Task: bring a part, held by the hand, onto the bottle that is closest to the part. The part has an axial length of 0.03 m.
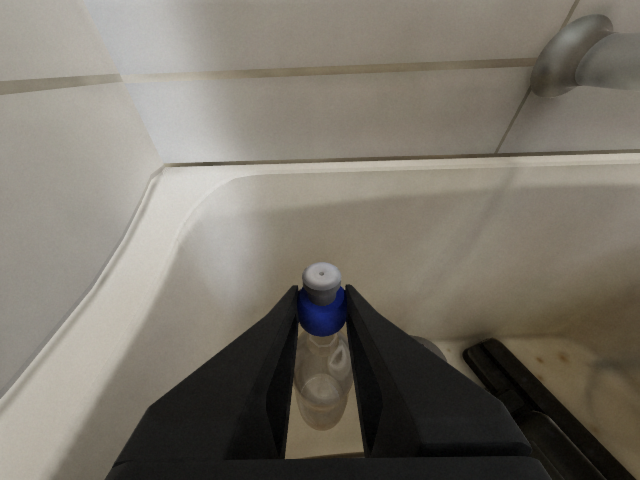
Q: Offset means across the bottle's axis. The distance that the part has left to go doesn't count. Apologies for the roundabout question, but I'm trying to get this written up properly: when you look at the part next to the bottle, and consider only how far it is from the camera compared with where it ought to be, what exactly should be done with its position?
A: Move it farther from the camera
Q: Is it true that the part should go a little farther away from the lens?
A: Yes
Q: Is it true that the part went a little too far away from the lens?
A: No
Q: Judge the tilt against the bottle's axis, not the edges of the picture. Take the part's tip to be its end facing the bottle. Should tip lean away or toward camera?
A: away
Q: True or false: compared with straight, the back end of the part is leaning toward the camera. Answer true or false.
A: false
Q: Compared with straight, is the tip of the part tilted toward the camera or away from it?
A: The tip is tilted 6° toward the camera.
